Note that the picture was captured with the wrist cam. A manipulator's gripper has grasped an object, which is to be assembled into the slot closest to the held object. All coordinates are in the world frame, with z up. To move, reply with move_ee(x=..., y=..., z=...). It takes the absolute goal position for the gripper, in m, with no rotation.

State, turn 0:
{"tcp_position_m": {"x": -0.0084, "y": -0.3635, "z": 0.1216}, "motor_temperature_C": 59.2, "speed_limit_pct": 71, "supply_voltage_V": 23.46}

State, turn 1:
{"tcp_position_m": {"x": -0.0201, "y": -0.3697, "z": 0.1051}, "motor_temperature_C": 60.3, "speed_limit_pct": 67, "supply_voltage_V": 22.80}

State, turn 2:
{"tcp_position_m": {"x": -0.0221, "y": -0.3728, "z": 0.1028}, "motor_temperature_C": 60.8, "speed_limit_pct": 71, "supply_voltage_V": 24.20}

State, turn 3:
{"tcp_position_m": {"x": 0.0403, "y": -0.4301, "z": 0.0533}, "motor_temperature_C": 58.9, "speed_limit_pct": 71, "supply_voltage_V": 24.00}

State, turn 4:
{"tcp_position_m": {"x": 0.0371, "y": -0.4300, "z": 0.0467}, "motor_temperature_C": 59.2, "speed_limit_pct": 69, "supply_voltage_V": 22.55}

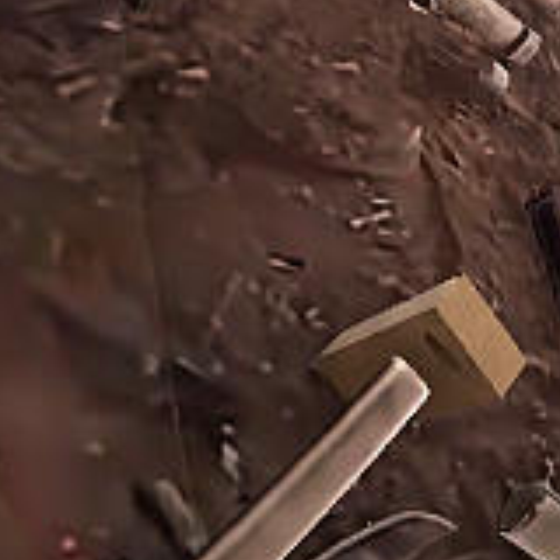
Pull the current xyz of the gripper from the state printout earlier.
{"x": 0.0371, "y": -0.4300, "z": 0.0467}
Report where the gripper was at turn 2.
{"x": -0.0221, "y": -0.3728, "z": 0.1028}
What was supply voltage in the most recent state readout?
22.55 V
